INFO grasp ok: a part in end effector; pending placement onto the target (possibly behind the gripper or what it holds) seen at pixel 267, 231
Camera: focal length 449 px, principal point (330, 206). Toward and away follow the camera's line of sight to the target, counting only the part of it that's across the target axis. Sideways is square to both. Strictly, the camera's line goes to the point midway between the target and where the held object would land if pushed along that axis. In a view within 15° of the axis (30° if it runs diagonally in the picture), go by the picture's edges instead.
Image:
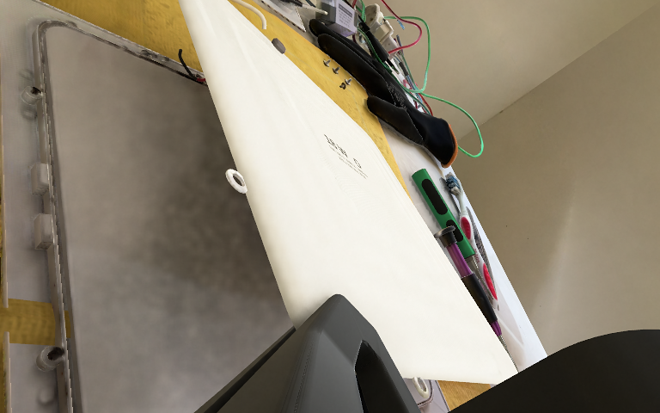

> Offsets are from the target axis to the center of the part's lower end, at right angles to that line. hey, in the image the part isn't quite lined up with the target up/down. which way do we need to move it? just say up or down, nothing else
up
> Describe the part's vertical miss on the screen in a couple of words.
Too far down
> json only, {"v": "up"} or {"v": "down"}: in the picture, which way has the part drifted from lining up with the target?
{"v": "down"}
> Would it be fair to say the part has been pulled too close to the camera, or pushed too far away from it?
pushed
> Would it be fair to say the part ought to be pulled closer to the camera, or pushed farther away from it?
pulled
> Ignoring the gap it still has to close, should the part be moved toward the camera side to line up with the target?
Yes
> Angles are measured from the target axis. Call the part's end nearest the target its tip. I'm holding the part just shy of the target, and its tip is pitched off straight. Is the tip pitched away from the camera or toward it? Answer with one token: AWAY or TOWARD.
TOWARD
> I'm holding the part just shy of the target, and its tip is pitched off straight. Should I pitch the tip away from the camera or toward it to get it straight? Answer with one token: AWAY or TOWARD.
AWAY
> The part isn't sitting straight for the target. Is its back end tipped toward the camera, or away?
Away
